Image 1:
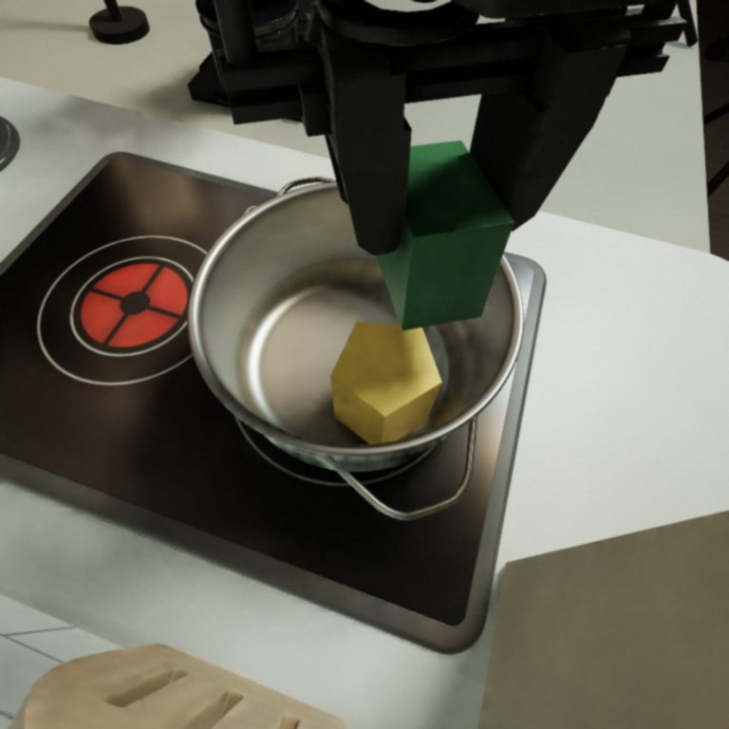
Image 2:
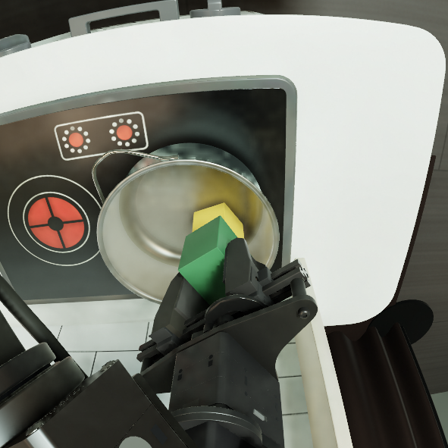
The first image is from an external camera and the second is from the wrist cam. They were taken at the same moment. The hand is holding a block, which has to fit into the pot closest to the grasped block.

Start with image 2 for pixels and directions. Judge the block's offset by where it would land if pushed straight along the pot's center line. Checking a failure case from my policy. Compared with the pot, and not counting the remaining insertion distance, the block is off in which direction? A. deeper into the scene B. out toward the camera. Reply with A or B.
B
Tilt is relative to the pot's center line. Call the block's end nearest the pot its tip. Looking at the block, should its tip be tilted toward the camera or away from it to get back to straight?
toward
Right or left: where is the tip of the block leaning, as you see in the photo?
right
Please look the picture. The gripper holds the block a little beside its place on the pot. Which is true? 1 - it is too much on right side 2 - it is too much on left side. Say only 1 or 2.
1
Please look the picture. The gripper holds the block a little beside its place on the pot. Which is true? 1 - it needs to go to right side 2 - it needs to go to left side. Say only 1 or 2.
2
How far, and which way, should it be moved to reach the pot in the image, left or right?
21.8 mm left
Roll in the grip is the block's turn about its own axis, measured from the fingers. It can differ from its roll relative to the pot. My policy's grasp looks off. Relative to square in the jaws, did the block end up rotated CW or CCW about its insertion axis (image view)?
CW
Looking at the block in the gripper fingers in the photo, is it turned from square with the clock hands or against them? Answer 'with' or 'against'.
with
